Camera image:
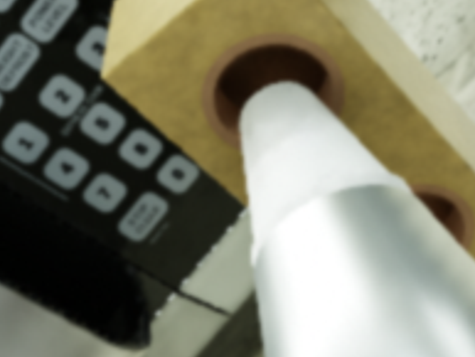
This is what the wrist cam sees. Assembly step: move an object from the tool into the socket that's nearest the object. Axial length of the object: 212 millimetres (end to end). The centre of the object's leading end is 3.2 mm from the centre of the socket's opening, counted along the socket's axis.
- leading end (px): [274, 105]
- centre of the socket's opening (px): [273, 97]
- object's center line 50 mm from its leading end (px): [351, 272]
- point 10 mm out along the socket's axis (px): [275, 120]
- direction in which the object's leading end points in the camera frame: [-0.35, -0.75, 0.56]
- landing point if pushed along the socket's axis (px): [274, 98]
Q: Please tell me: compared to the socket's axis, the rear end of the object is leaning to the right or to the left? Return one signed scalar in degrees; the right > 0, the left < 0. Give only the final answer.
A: 15
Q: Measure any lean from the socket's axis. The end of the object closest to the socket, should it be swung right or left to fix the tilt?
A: It should be swung right.
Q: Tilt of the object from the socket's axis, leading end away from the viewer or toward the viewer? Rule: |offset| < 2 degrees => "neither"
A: toward
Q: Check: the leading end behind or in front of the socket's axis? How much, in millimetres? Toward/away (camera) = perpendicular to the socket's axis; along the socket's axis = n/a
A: behind, 0.4 mm
